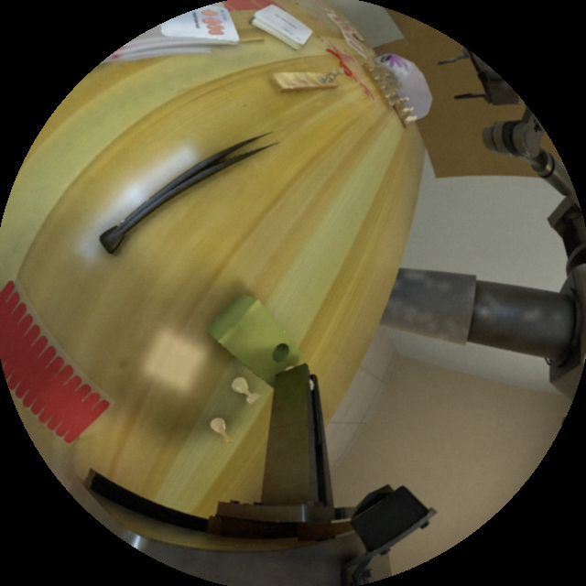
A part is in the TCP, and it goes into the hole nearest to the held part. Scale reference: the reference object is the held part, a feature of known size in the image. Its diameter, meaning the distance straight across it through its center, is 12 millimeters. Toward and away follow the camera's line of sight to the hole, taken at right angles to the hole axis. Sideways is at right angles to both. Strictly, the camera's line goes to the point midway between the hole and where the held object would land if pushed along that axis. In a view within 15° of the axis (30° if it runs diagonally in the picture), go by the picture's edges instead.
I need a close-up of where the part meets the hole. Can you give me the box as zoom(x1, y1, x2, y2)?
zoom(250, 330, 350, 430)
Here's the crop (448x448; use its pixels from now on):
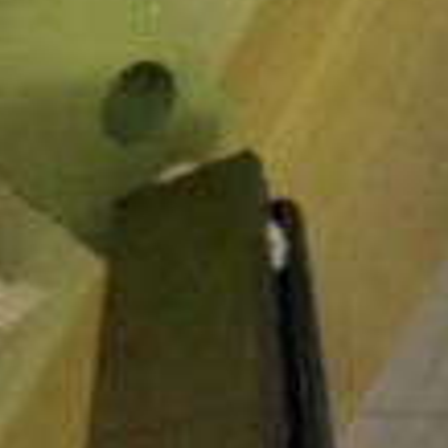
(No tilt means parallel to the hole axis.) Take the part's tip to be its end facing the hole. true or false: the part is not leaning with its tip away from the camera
false
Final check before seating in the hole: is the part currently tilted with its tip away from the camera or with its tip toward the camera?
It is tilted with its tip 8° away from the camera.
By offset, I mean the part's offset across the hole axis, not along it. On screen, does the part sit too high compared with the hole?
No
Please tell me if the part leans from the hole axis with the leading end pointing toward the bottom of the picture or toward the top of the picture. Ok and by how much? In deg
0 degrees
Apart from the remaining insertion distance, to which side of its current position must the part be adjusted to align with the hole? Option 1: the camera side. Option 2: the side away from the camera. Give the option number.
1
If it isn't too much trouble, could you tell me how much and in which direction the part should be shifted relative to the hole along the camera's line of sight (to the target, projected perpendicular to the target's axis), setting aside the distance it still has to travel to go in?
15.5 mm toward the camera
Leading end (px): (180, 198)
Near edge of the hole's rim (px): (110, 84)
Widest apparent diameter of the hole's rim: 91 px
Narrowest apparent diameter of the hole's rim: 67 px
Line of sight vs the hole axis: 44 degrees
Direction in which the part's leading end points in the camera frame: [-0.56, -0.04, 0.83]
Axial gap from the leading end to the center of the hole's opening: 3.4 mm
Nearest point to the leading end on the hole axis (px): (153, 111)
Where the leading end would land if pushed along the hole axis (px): (167, 189)
